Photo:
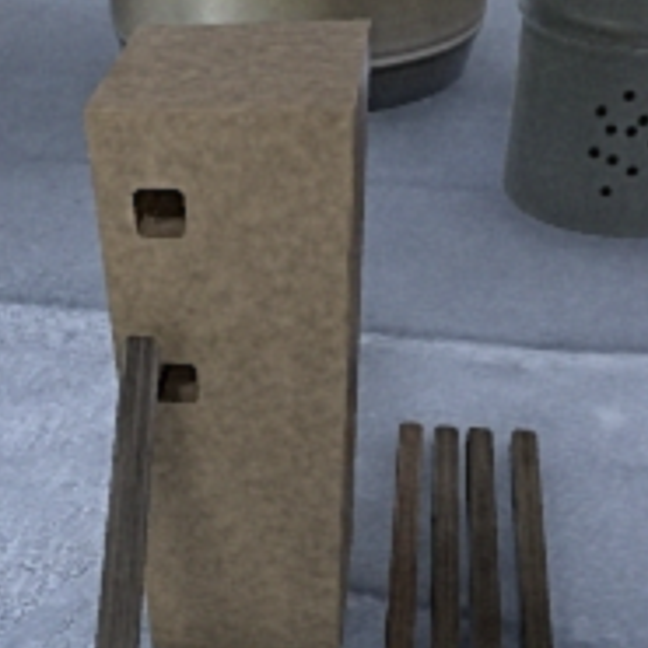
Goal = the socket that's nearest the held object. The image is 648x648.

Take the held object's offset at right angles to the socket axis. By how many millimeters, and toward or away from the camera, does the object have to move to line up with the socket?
7 mm away from the camera.
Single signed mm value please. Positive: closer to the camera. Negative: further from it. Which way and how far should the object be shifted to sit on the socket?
-7
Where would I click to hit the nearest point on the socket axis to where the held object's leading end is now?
[171, 392]
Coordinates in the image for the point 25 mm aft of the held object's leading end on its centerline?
[132, 461]
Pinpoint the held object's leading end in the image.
[141, 343]
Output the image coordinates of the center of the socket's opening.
[174, 383]
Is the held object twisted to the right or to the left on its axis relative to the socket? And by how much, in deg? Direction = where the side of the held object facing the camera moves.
Hard to tell from this view: somewhere between 9.0 degrees left and 19.0 degrees right. I'd look again from closer, or from another side.
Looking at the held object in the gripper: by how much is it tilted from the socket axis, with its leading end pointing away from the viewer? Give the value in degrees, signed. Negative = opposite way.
-12.1
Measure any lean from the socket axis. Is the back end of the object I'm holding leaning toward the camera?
No.
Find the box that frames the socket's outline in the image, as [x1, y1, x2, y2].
[149, 362, 199, 403]
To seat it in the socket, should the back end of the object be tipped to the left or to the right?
left
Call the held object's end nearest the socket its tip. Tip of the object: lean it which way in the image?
Right
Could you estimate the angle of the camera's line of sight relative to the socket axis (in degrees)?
35.4
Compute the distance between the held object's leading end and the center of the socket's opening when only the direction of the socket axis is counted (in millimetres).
3
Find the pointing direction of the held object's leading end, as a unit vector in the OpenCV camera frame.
[0.05, -0.83, 0.56]
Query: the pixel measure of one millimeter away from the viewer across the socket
4.7
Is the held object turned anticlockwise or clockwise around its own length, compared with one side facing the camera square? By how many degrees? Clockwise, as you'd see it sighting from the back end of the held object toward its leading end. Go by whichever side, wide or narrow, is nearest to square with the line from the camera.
Unclear from this view: probably between 15.0 degrees clockwise and 13.0 degrees anticlockwise. A closer look or another angle would help.
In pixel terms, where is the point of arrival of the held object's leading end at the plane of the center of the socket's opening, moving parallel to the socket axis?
[145, 334]
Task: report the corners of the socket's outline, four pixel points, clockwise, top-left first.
[149, 362], [196, 363], [199, 403], [153, 401]
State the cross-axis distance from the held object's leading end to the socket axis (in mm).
11
